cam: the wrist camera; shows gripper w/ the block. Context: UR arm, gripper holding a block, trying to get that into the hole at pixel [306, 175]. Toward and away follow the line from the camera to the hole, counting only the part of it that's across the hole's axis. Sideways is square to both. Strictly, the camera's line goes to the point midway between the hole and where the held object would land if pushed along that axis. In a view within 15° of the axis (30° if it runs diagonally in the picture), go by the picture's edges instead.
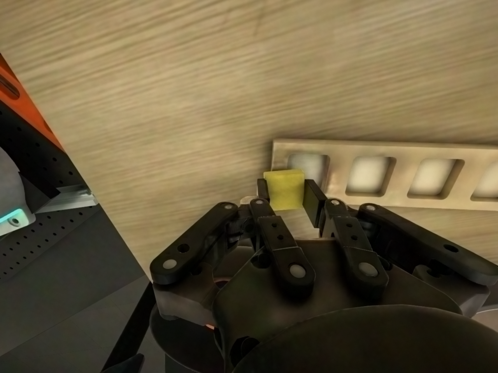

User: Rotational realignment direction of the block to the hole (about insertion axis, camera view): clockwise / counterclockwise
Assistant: clockwise
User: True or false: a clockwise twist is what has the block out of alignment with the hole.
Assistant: False
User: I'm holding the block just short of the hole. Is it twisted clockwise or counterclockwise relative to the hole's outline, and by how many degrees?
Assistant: Counterclockwise, 6 degrees.
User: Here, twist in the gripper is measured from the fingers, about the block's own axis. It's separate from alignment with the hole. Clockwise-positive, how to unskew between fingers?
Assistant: +6°
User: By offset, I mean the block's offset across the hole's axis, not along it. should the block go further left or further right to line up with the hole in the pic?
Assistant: further right
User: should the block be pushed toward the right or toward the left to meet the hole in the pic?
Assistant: toward the right
